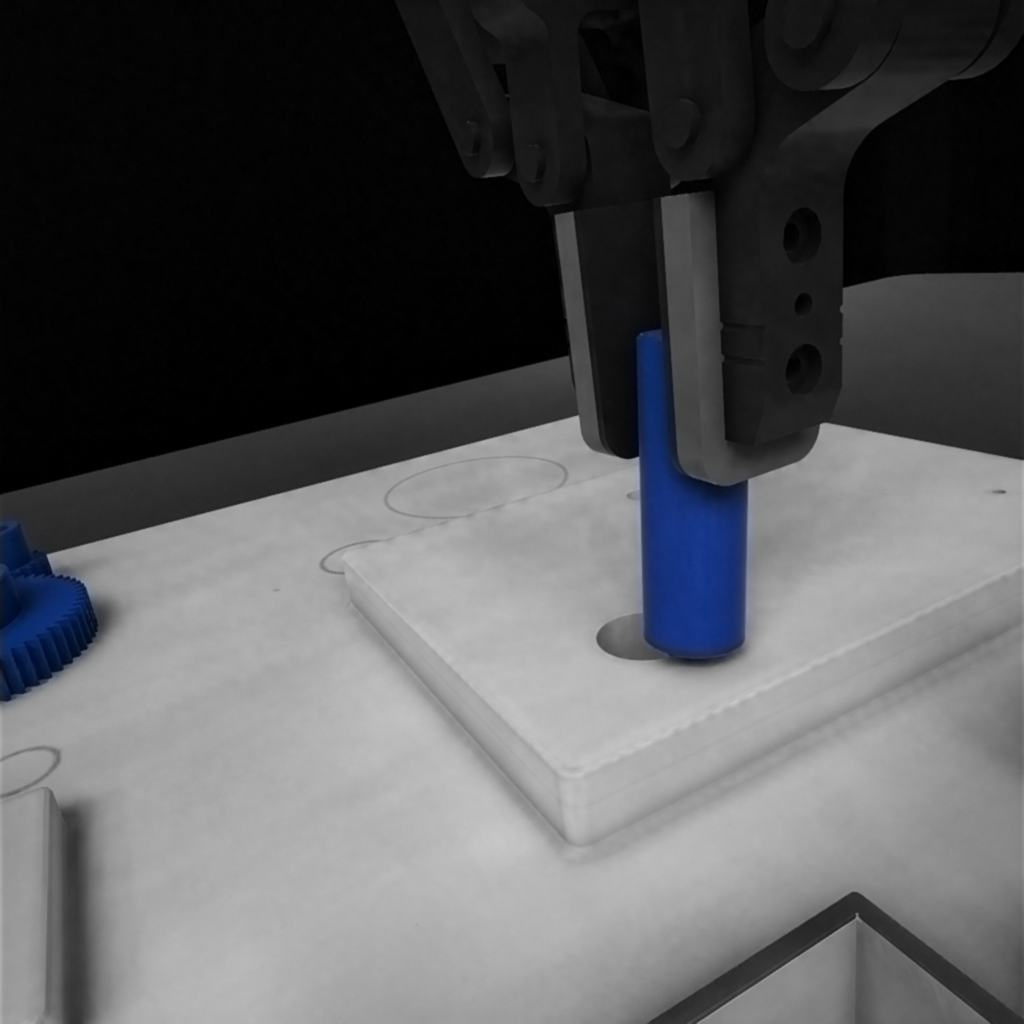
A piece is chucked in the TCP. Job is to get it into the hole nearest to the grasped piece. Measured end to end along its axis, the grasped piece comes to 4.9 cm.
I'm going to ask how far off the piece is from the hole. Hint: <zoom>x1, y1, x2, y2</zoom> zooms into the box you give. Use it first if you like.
<zoom>470, 390, 850, 770</zoom>
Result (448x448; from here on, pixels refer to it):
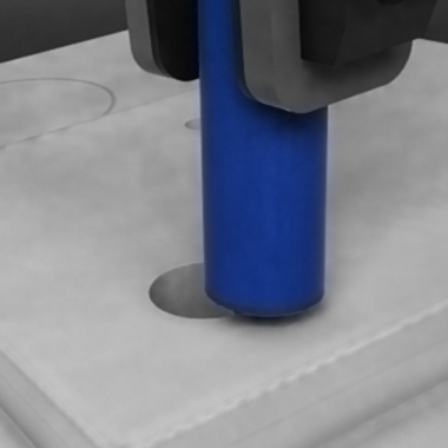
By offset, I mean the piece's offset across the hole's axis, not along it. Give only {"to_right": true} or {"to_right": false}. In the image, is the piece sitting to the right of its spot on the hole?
{"to_right": true}
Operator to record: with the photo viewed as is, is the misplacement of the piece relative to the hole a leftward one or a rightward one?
Rightward
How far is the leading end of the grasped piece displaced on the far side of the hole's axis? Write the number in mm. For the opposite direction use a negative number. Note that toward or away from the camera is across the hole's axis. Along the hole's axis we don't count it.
-6.8
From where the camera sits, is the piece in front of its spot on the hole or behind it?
in front
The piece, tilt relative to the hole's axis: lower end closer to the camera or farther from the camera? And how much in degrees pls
3° closer
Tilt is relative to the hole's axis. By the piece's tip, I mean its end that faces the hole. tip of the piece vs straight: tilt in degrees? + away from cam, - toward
-3°
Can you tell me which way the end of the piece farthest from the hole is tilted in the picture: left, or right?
Right
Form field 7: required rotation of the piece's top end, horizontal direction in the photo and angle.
Left, 3°
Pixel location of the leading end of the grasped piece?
(263, 291)
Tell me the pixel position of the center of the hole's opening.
(206, 288)
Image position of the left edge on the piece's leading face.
(204, 290)
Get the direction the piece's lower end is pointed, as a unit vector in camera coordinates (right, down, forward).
[0.07, 0.95, 0.29]
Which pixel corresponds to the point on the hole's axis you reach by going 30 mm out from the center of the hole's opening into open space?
(190, 94)
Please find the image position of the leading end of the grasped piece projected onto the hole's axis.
(205, 270)
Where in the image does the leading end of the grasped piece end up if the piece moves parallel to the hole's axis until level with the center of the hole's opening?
(265, 309)
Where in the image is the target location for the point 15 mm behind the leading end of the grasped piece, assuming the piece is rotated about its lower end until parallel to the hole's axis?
(257, 191)
